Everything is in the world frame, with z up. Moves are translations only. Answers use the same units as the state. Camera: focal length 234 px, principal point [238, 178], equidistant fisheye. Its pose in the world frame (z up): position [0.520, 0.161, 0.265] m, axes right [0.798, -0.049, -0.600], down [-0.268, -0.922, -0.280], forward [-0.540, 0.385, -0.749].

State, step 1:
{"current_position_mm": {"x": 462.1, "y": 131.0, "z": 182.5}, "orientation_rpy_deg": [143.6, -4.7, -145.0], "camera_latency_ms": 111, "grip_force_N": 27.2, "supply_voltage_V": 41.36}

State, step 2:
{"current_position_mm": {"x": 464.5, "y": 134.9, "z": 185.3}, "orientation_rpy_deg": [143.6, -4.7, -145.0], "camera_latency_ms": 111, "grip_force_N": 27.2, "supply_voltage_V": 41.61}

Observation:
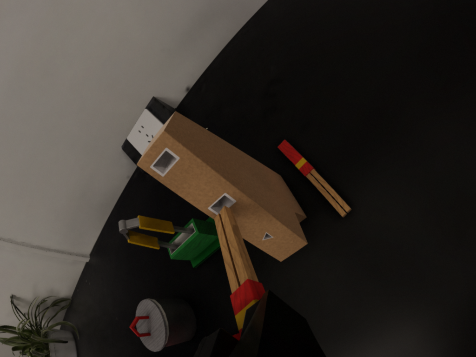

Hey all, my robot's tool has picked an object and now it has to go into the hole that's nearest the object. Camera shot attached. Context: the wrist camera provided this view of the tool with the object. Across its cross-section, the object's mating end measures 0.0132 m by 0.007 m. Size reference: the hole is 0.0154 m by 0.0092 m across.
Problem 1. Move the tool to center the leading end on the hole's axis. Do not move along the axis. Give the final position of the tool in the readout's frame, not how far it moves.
{"x": 465.3, "y": 136.2, "z": 187.0}
